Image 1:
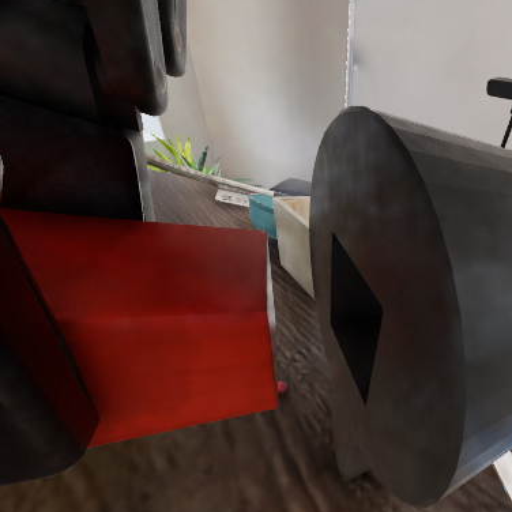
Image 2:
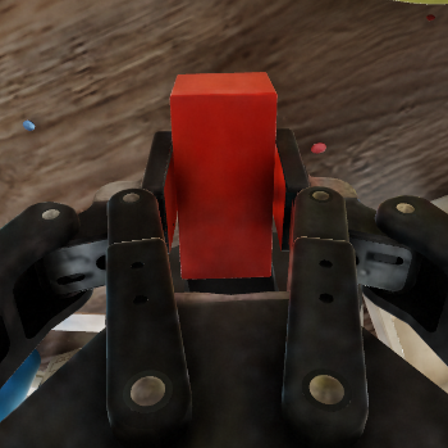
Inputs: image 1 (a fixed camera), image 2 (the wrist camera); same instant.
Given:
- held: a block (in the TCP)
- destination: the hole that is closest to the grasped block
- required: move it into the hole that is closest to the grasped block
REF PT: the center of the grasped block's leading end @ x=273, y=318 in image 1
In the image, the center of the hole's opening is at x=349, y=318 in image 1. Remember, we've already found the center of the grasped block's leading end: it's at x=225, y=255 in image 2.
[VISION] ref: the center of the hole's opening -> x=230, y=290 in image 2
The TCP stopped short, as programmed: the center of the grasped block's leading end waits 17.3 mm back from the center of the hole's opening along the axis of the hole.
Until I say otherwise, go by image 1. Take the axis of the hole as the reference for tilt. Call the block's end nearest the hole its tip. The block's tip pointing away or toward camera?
toward

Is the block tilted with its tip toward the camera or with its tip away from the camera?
It's tilted 4° with its tip toward the camera.

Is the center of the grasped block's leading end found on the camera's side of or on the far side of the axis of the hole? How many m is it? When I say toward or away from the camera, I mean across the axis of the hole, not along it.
0.0025 m to the camera's side

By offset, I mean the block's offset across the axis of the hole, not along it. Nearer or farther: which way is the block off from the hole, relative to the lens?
Nearer

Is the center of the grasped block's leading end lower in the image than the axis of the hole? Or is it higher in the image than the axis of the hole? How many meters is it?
0.0032 m higher

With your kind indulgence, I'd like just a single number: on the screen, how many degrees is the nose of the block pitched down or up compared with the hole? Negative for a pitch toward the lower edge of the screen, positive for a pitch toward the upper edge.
-6°

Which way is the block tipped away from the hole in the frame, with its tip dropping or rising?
dropping
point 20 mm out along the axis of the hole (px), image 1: x=262, y=334
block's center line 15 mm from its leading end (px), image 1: x=183, y=323
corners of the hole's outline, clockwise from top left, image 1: x=332, y=229, x=383, y=309, x=365, y=407, x=330, y=323
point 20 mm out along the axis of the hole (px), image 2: x=222, y=243
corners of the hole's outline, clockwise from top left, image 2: x=185, y=271, x=271, y=260, x=284, y=313, x=181, y=326
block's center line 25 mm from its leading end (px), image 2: x=224, y=189
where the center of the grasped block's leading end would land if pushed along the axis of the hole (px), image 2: x=231, y=296
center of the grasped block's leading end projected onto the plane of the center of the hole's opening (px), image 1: x=349, y=306

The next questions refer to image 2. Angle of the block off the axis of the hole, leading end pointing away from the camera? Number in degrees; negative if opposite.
2

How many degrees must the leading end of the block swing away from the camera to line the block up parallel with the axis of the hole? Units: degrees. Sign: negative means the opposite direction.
-2
